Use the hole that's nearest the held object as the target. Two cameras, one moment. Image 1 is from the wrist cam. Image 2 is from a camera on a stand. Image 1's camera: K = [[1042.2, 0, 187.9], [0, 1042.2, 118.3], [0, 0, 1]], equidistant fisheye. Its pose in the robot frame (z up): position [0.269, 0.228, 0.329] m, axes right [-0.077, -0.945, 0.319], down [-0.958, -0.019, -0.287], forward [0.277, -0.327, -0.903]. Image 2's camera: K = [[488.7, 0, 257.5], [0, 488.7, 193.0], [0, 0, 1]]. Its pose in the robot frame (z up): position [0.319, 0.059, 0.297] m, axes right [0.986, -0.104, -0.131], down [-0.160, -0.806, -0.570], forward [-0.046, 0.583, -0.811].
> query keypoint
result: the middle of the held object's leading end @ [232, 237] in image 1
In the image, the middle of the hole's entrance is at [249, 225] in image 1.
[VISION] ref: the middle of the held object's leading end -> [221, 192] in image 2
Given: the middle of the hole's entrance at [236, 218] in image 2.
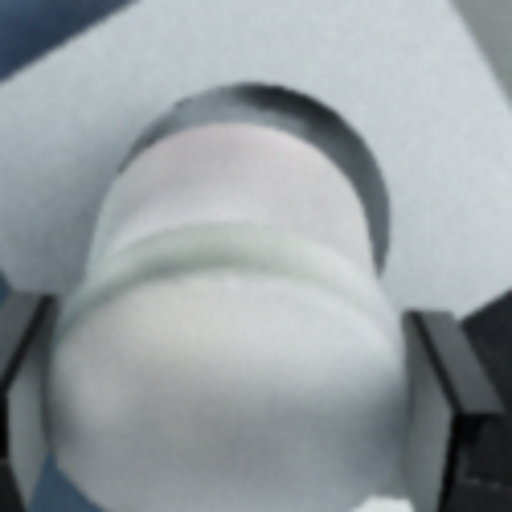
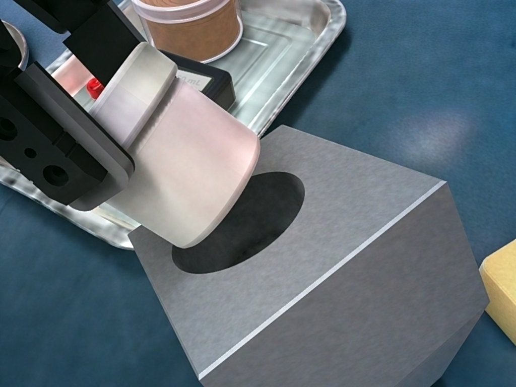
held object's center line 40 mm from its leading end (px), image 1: [227, 385]
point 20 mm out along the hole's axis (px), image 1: [247, 241]
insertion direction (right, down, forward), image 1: [0.07, -0.04, 1.00]
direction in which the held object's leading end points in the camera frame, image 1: [0.05, -0.44, 0.90]
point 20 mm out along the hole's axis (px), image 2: [207, 173]
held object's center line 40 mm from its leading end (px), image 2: [121, 125]
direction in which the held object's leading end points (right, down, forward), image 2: [0.78, 0.54, 0.32]
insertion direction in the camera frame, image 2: [0.46, 0.76, 0.46]
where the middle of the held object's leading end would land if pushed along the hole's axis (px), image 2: [235, 214]
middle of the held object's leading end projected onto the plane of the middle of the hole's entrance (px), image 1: [234, 229]
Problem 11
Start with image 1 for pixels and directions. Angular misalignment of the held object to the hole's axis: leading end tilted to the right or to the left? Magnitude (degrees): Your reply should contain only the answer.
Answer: left, 0.9 degrees
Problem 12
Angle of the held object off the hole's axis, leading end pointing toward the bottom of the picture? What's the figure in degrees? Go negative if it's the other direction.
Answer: -23.9
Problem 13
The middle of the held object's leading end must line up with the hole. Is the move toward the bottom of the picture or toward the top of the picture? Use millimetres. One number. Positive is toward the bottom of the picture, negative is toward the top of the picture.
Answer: -0.8
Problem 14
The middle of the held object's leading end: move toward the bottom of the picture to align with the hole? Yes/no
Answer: no
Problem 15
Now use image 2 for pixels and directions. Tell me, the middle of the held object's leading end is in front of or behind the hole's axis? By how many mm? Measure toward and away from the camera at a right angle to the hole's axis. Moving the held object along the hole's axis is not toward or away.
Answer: behind, 3.0 mm
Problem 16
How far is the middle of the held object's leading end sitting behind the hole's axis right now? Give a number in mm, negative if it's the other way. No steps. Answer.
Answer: 3.0
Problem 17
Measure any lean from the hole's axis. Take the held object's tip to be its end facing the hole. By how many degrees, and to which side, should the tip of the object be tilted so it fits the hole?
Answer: 22.3° to the left
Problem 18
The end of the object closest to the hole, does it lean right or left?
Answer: It leans right.
